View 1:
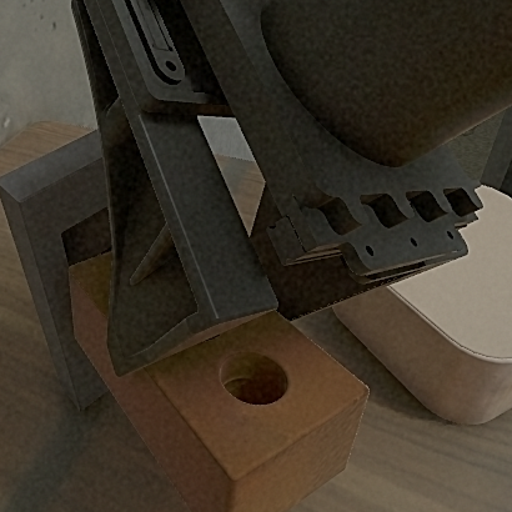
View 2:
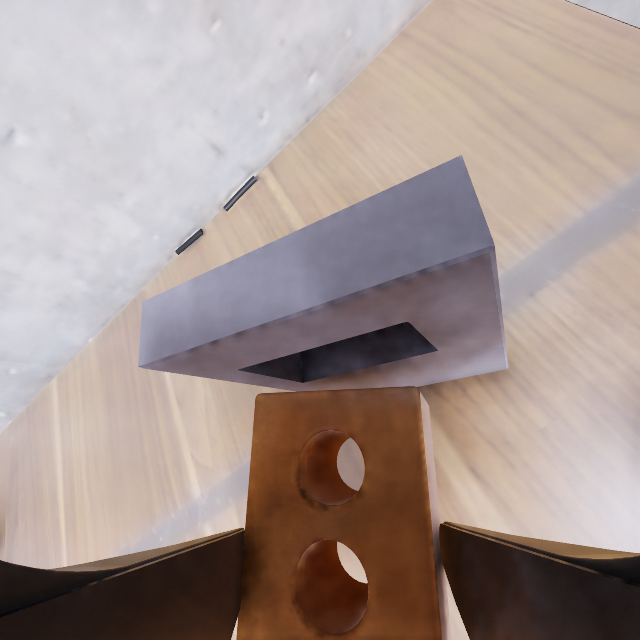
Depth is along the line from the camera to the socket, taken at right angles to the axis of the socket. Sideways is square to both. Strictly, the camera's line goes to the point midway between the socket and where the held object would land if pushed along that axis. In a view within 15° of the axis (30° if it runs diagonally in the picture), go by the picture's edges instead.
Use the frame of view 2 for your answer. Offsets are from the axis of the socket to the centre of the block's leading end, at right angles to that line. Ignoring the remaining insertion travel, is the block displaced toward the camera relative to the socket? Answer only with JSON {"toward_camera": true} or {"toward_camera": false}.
{"toward_camera": false}
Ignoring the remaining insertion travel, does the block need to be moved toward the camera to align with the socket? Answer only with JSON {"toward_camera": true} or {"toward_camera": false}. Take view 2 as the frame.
{"toward_camera": true}
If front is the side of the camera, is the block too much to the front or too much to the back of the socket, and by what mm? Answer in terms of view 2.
Too much to the back, 17.1 mm.
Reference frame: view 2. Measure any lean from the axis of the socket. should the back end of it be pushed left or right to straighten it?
right
